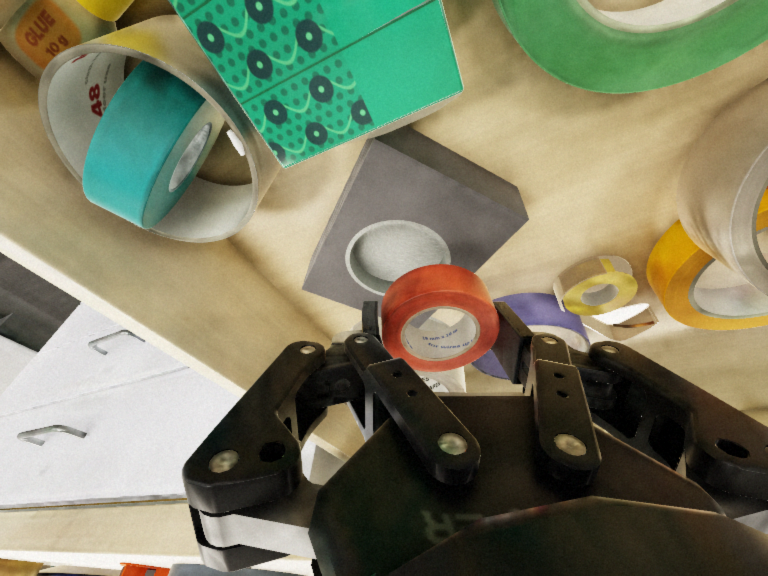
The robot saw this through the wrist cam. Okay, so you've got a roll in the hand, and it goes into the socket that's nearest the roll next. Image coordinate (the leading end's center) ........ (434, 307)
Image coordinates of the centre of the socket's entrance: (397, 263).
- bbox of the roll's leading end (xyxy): [381, 263, 489, 344]

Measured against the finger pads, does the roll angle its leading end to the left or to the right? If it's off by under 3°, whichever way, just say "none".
none
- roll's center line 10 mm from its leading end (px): (437, 321)
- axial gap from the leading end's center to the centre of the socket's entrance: 32.2 mm

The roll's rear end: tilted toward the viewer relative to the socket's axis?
yes

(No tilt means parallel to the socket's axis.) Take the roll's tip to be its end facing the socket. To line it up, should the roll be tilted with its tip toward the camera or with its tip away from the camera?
Tilt it 8° with its tip toward the camera.
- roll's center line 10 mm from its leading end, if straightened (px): (435, 323)
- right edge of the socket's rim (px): (446, 263)
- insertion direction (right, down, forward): [0.06, -0.73, 0.68]
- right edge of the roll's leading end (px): (488, 305)

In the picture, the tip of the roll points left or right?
left

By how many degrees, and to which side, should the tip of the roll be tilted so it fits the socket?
5° to the right
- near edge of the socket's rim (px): (395, 223)
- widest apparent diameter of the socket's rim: 97 px
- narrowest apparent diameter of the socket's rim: 71 px
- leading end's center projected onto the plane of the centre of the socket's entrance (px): (432, 263)
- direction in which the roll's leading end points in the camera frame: [-0.01, -0.63, 0.78]
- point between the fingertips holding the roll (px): (433, 316)
